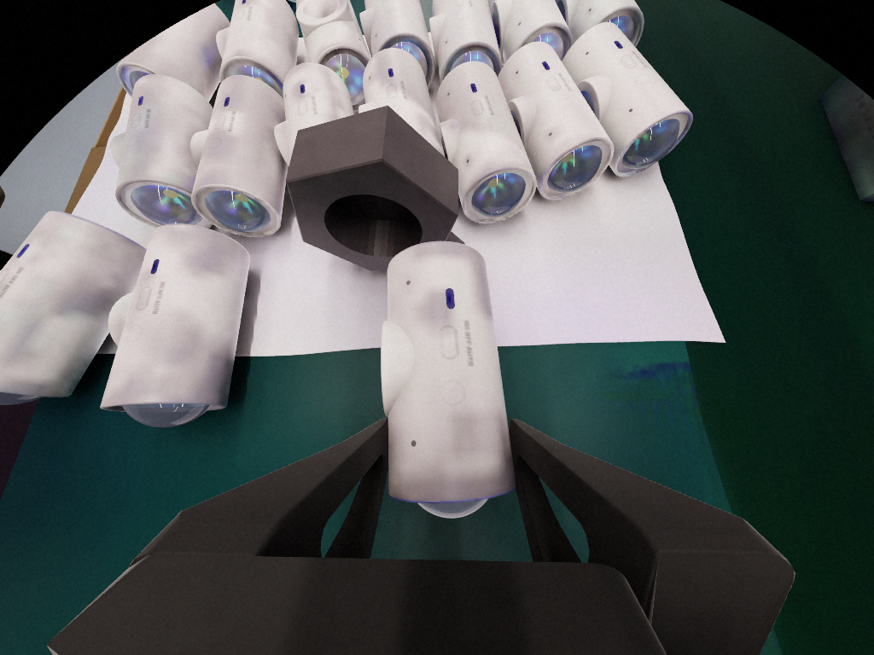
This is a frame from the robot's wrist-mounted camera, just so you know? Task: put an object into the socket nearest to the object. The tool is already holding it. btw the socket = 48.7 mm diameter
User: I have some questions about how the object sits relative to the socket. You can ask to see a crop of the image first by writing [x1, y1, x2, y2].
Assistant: [210, 70, 730, 590]
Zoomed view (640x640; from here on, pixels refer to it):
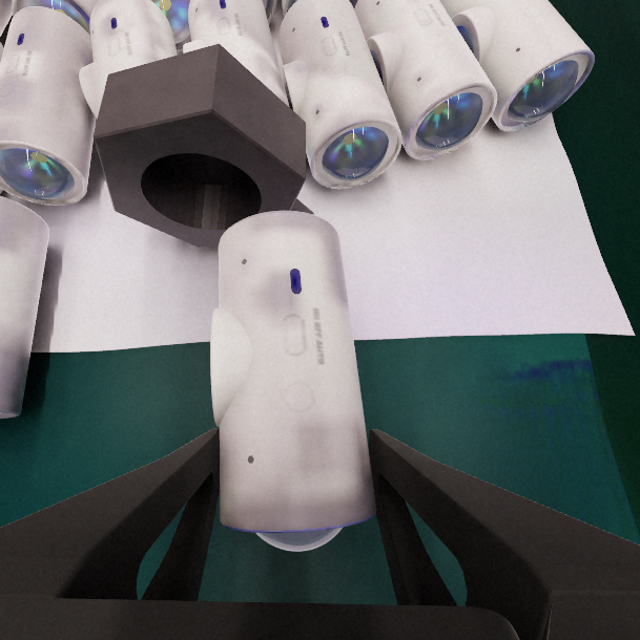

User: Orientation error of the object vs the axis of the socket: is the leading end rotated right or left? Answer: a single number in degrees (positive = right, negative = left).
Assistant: -5

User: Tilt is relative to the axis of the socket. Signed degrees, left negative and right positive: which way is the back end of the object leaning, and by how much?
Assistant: +5°

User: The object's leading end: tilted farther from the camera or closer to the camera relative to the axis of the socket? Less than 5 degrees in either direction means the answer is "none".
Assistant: none
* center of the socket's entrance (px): (202,197)
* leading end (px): (279,245)
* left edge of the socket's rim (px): (141,190)
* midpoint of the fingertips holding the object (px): (294,445)
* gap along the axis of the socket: 21.3 mm
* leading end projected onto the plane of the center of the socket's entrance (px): (280,200)
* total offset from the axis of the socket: 32.2 mm
